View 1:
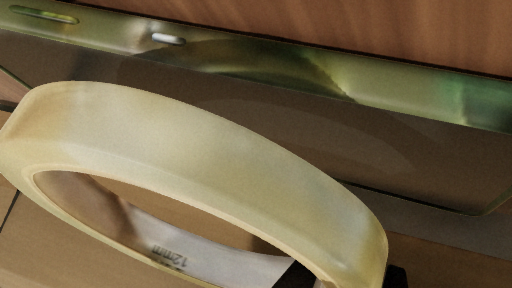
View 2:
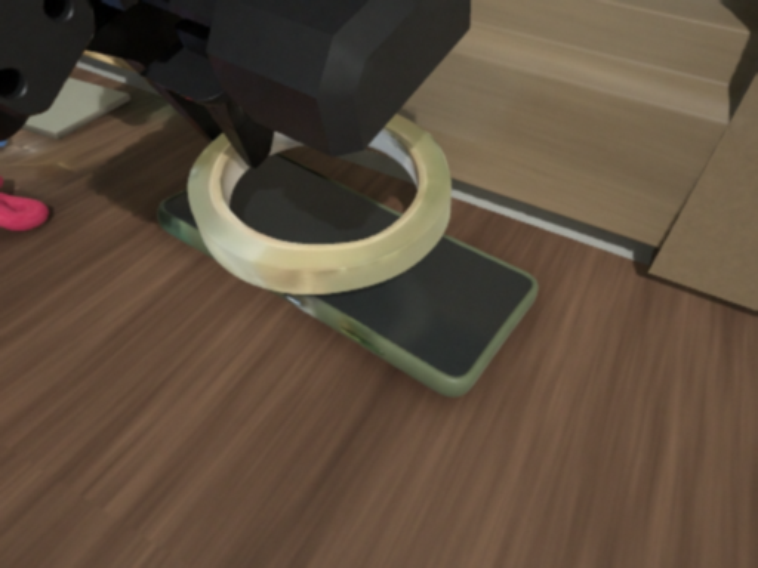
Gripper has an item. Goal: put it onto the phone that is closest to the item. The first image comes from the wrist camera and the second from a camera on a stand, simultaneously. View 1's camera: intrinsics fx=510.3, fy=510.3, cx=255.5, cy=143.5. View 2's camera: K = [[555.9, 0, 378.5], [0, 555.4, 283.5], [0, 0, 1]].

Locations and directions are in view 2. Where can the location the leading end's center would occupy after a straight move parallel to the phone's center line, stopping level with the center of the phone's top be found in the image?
(325, 245)
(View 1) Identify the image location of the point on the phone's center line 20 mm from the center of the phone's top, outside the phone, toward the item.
(198, 186)
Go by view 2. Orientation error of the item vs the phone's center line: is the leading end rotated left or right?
right
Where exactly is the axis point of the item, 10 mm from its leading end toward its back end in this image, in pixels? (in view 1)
(183, 229)
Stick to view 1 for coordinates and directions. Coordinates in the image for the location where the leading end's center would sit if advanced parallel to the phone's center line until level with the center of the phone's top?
(225, 115)
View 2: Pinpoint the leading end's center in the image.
(326, 200)
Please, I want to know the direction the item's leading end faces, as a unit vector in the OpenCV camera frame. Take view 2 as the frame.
[0.03, 0.62, 0.78]
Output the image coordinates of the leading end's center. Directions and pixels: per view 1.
(197, 195)
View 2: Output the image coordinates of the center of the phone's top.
(343, 240)
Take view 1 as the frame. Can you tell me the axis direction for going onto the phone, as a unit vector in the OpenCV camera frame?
[0.30, -0.92, 0.26]
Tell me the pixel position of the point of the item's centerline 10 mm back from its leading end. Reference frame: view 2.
(323, 181)
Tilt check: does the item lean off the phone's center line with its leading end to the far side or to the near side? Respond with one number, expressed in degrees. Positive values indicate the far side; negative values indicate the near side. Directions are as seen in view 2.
+9
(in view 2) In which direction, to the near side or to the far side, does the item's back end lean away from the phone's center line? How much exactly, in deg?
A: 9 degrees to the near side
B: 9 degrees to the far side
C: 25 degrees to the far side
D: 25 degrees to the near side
A
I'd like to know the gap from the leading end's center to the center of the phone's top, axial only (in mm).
23.6 mm
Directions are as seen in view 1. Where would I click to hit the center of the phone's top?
(220, 122)
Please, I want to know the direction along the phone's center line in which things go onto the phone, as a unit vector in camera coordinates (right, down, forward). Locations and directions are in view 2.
[-0.08, 0.74, 0.67]
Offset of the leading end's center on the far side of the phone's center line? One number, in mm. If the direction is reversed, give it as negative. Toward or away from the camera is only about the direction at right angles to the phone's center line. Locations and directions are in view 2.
-4.0
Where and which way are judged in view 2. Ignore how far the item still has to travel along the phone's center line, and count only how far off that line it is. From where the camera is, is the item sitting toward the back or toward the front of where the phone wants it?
front
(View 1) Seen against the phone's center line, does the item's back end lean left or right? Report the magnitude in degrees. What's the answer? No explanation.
left, 4 degrees
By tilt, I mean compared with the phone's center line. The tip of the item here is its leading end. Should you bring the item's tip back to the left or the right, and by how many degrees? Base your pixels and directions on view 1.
The left, 4°
